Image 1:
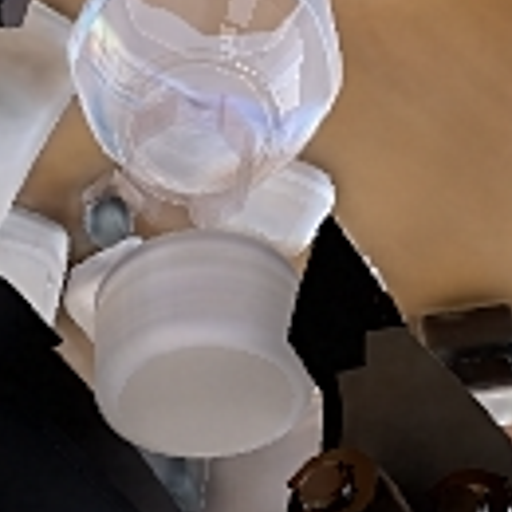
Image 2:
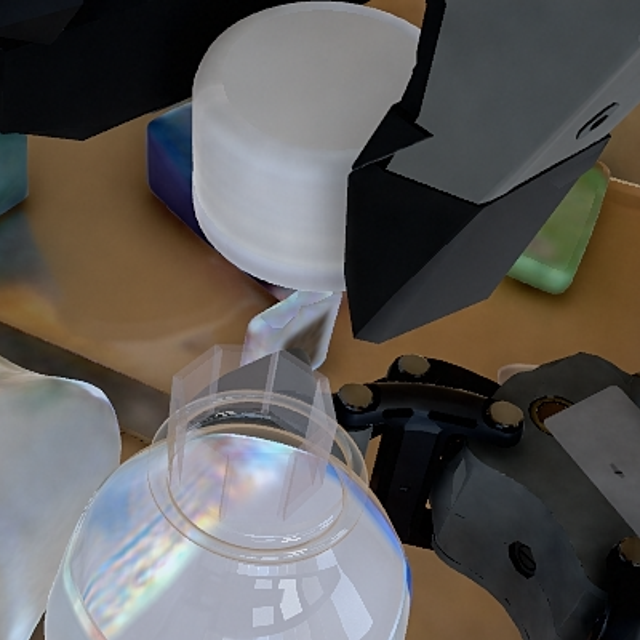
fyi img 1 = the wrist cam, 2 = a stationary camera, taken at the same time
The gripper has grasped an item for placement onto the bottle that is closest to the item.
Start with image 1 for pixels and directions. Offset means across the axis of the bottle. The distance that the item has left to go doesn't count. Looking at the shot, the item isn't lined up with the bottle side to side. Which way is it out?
Right
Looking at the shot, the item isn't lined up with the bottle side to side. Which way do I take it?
Left
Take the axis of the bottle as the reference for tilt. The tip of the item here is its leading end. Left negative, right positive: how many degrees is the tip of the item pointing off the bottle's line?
-6.1°
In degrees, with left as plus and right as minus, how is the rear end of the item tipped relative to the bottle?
-6.1°
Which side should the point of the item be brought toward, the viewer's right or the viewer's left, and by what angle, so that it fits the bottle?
The viewer's right, 6.1°
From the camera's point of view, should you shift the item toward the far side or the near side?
The far side
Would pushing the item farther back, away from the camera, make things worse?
No
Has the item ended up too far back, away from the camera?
No
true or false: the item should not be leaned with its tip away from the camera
false
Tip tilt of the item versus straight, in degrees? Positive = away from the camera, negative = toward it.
-7.7°
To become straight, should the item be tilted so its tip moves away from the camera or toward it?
It should be tilted so its tip moves away from the camera.
